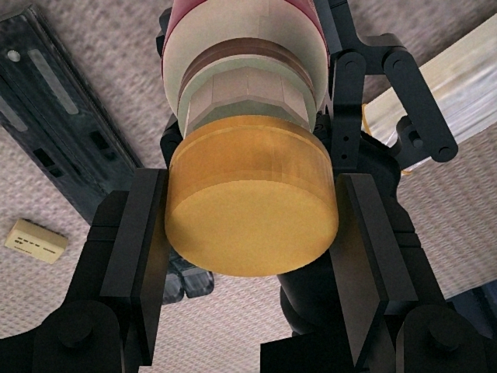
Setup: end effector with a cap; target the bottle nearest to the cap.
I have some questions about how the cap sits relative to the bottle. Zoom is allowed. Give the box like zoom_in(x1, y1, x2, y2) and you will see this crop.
zoom_in(160, 40, 380, 260)
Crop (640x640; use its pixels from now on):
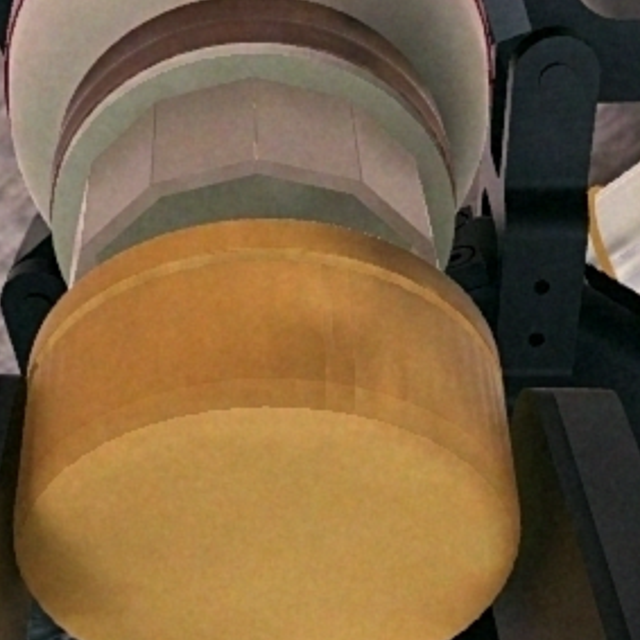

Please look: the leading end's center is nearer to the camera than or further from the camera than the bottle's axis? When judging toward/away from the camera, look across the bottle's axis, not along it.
further

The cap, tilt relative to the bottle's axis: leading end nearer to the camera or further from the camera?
nearer
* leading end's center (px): (264, 395)
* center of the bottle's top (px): (256, 324)
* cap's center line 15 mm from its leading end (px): (266, 538)
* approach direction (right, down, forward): [-0.02, -0.68, 0.73]
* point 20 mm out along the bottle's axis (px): (262, 484)
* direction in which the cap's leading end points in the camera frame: [-0.01, -0.76, 0.65]

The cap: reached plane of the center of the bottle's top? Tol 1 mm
no
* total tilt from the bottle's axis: 7 degrees
